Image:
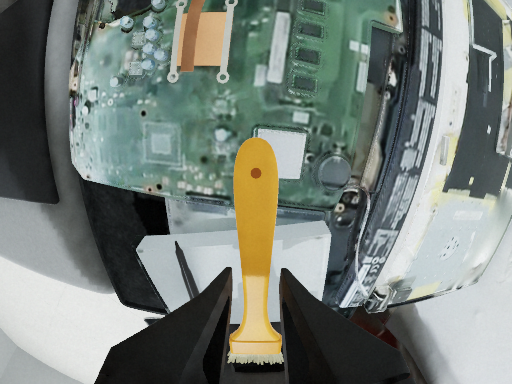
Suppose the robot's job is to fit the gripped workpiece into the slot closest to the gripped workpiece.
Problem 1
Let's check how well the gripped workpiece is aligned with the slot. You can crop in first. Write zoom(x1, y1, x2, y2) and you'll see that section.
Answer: zoom(100, 144, 340, 384)
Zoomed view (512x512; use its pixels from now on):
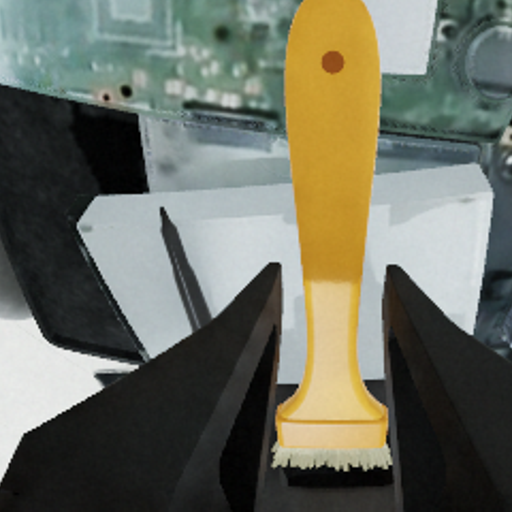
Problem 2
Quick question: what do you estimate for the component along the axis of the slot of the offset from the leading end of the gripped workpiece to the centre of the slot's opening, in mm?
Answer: 6.6
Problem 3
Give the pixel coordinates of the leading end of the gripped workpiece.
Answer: [332, 461]
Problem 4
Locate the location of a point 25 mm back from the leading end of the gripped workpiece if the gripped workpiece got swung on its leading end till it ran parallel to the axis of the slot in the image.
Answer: [323, 429]
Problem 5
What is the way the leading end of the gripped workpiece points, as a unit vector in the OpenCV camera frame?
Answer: [0.00, 0.98, 0.20]
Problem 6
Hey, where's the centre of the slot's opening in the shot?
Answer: [341, 472]
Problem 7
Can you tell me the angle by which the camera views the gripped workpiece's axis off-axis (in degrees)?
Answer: 35
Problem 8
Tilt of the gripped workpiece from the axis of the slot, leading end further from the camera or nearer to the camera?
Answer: nearer
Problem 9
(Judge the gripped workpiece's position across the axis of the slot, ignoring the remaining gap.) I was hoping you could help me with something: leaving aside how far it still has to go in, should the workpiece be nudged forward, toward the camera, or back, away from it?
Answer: forward
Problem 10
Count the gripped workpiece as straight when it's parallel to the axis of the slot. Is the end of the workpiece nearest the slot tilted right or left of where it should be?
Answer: left
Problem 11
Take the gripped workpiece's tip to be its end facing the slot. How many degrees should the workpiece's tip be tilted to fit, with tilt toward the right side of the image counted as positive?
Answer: 8°
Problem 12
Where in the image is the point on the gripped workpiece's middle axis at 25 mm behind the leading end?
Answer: [332, 414]
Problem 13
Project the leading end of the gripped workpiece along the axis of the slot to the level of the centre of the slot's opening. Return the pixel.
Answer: [334, 469]
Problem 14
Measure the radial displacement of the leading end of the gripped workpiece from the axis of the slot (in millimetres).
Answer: 2.7
